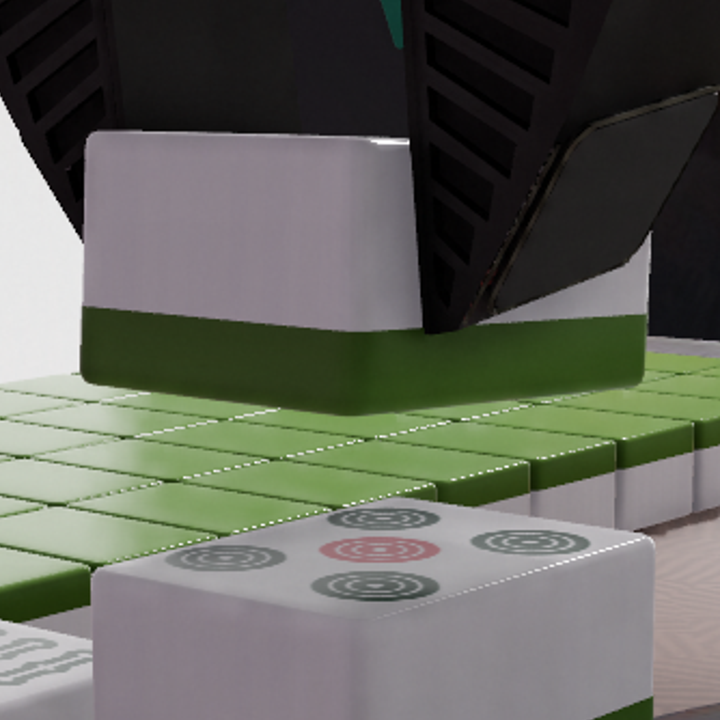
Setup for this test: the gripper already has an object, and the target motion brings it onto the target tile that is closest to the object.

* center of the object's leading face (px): (368,387)
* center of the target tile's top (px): (379,549)
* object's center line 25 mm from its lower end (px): (378,138)
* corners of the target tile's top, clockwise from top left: (78,567), (394,492), (666,532), (360,623)
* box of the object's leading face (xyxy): [69, 360, 652, 421]
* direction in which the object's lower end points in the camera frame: [-0.03, 0.99, 0.14]
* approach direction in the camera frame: [0.02, 0.98, 0.18]
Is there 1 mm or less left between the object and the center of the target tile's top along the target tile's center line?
no
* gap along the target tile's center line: 16.0 mm
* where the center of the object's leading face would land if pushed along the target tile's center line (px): (368,541)
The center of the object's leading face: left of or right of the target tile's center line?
left
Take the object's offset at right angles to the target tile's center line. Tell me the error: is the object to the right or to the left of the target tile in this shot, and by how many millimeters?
To the left, 1.1 millimeters
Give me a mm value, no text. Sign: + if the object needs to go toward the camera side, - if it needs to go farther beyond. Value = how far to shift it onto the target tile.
3.9
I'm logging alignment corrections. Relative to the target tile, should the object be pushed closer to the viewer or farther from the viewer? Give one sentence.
It should be pushed closer to the viewer.
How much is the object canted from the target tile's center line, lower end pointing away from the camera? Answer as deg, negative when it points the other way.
-3
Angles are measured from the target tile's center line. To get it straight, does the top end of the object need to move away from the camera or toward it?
Toward
